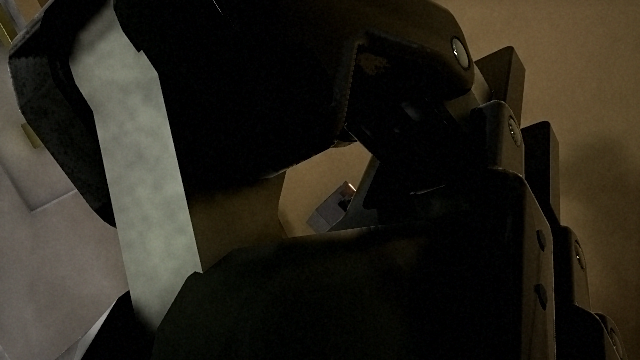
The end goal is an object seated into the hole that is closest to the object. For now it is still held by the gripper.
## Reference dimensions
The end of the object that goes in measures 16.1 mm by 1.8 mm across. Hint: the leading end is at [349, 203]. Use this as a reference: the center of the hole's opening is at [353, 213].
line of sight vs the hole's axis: 13.2 degrees
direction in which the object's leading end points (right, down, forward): [-0.12, 0.18, 0.98]
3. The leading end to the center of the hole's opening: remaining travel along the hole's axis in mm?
Unclear when looking along the axis: about 0 to 7 mm. A side view would help.
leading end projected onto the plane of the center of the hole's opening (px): [348, 203]
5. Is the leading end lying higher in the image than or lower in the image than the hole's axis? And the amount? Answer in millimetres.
higher, 5.5 mm
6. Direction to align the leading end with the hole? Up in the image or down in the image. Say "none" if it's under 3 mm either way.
down
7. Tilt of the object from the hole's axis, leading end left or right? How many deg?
Hard to tell from this view: somewhere between 6.0 degrees left and 29.0 degrees right. A closer look or another angle would help.
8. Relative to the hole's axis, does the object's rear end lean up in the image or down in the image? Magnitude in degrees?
Unclear from this view: somewhere between 8.0 degrees up and 27.0 degrees down. I'd look again from closer, or from another side.
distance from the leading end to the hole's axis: 5.9 mm
